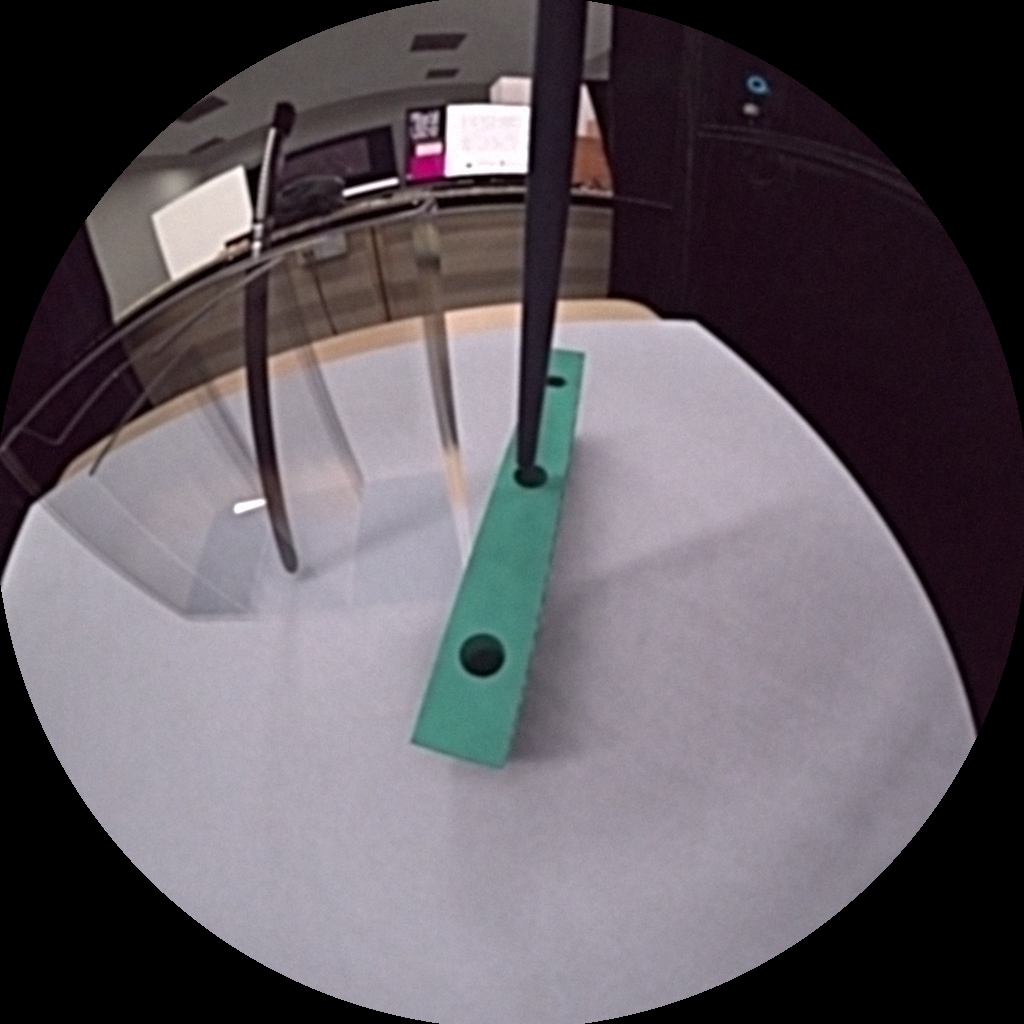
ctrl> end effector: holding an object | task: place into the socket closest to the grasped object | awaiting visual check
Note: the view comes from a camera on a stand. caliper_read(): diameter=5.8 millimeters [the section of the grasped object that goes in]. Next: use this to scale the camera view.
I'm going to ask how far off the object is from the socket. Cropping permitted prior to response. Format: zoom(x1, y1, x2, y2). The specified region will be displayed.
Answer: zoom(420, 340, 600, 520)
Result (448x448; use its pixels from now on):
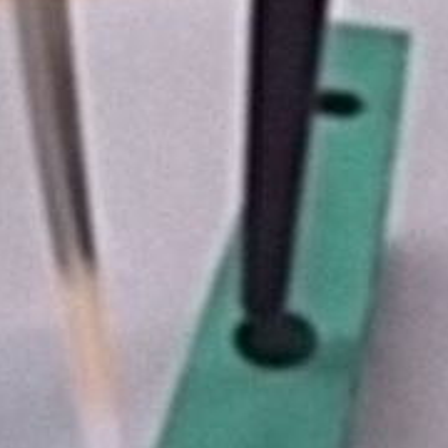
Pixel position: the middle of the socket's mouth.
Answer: [275, 338]
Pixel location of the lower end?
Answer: [261, 317]
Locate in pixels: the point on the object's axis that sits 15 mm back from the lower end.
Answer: [275, 168]
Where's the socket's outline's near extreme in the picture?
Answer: [274, 371]
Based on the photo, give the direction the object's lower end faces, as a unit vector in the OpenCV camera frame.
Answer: [-0.05, 0.68, 0.73]
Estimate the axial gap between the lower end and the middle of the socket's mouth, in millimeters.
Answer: 5.0
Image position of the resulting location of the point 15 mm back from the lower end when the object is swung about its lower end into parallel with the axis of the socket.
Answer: [265, 179]
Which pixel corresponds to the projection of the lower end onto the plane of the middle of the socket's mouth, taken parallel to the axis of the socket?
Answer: [260, 355]
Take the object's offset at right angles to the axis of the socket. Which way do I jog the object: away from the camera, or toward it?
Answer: away
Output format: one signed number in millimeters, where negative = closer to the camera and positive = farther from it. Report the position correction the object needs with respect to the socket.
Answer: 2.3
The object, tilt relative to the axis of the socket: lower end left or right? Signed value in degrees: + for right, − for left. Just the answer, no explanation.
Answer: -3
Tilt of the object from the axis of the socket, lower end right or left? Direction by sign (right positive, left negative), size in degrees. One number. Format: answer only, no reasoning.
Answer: -3
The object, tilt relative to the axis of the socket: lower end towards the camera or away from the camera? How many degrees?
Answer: 6° towards
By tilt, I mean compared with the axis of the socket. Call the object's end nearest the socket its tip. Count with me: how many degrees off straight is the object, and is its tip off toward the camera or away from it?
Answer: 6 degrees, toward the camera.
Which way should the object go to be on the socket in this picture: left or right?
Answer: right
